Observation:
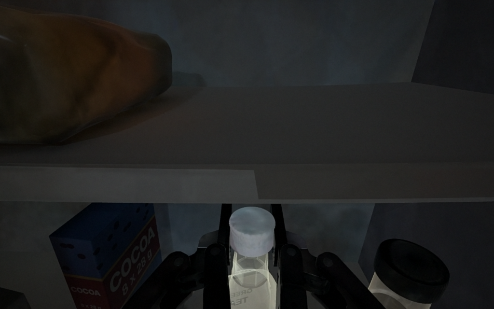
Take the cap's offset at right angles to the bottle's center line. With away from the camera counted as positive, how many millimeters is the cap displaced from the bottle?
4.2 mm

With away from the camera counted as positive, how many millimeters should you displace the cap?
-4.2 mm

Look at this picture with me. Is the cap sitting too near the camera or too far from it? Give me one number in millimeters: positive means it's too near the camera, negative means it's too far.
-4.2 mm
